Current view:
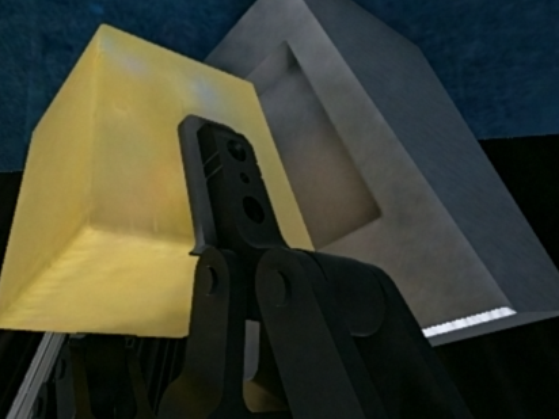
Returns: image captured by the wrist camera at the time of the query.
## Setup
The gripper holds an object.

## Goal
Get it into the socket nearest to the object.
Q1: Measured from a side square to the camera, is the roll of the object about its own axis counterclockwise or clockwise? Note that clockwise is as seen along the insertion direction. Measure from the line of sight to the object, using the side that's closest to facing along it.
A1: counterclockwise

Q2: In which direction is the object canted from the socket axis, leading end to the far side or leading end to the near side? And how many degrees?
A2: 0.5 degrees to the near side

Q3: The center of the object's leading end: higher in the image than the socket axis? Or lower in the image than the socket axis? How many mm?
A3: 18 mm lower

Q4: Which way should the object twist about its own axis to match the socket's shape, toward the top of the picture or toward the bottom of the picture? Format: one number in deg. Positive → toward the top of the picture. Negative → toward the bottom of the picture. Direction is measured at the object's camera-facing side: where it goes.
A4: -1.6

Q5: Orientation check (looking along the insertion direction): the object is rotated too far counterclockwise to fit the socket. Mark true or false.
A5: True

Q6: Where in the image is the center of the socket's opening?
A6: [258, 160]

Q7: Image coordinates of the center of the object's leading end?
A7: [220, 202]

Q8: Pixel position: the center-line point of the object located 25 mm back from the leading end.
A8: [167, 189]

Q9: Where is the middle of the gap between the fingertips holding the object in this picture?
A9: [149, 183]

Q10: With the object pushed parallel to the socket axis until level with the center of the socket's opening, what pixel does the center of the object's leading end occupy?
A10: [250, 206]
